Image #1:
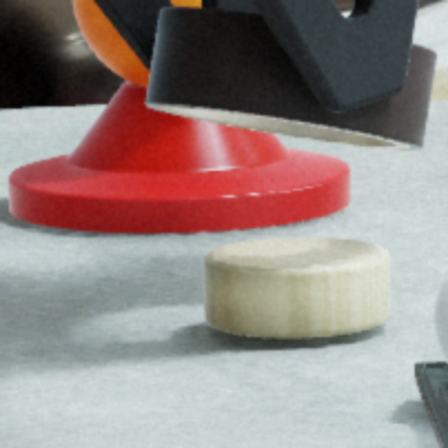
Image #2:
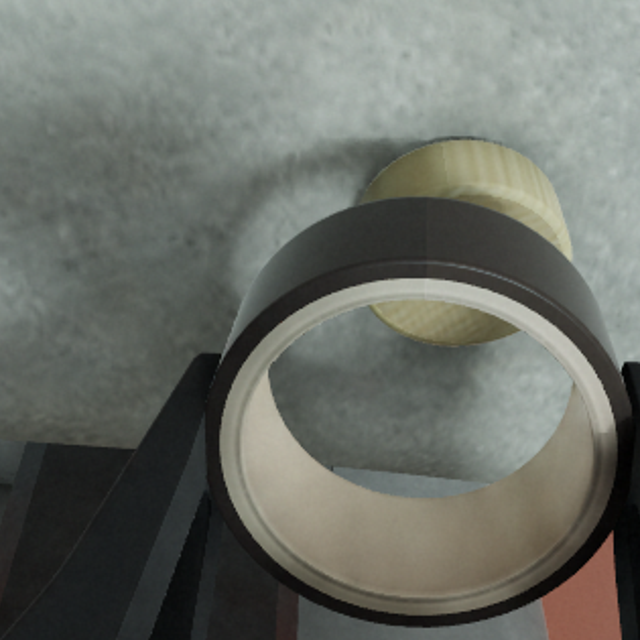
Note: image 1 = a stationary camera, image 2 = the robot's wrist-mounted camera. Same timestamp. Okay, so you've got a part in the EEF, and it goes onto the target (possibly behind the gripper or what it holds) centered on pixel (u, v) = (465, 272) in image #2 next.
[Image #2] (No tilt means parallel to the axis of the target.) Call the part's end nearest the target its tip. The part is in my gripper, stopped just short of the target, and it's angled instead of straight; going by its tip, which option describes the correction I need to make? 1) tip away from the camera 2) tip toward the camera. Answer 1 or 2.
2

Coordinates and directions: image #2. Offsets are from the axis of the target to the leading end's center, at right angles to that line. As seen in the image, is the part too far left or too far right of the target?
Too far left

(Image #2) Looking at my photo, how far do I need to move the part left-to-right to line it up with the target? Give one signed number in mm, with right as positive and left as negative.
+8.1 mm

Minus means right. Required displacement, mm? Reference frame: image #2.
-8.1 mm

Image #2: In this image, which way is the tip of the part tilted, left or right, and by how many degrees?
Right, 3.6 degrees

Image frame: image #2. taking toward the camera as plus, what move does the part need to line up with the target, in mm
-3.6 mm

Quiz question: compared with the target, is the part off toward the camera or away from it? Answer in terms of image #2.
Toward it

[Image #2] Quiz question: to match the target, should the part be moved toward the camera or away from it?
Away from it
